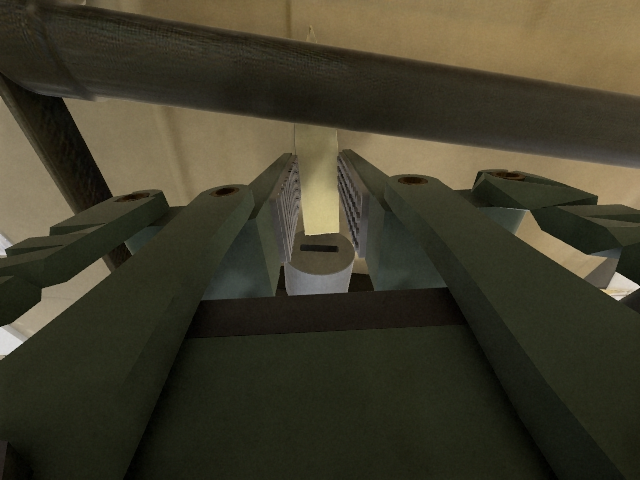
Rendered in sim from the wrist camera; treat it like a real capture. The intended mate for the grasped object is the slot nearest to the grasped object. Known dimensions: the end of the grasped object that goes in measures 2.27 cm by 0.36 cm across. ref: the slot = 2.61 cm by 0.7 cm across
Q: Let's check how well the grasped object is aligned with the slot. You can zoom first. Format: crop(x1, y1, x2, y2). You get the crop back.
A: crop(230, 90, 420, 280)
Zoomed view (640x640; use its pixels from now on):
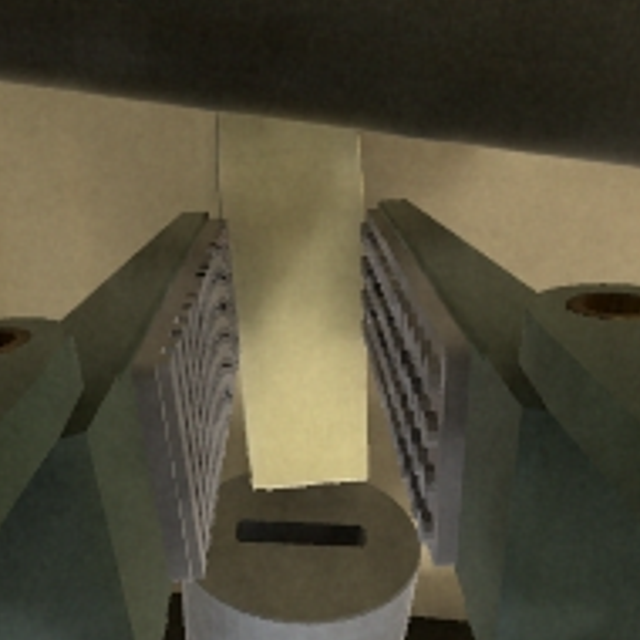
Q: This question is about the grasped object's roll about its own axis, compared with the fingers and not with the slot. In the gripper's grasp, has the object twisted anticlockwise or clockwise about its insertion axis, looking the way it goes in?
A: Anticlockwise
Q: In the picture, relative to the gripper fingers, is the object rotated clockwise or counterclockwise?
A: It's rotated counterclockwise.
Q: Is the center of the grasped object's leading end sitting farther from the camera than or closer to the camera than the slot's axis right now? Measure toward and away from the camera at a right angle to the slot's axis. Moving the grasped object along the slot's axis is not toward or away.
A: farther
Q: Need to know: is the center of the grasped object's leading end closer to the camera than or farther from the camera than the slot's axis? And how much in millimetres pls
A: farther, 2.8 mm
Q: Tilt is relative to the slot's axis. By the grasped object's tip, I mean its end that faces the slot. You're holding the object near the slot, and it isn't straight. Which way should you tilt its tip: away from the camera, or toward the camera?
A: away
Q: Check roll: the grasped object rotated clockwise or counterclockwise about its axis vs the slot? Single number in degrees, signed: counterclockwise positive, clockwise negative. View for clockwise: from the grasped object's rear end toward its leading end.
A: +7
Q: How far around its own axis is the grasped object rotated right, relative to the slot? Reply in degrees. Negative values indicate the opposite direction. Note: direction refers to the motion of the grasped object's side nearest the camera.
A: +7
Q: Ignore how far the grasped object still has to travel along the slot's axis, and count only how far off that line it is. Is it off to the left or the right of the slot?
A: right
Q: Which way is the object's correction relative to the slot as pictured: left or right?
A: Left
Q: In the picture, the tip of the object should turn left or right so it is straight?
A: left
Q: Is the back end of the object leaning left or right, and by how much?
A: Left, 7°
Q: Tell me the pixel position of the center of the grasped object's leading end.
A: x=310, y=483
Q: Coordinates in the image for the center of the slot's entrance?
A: x=301, y=533
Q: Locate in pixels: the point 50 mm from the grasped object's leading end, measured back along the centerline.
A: x=292, y=208
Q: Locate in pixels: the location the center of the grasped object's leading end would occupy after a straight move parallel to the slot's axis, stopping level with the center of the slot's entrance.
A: x=306, y=525
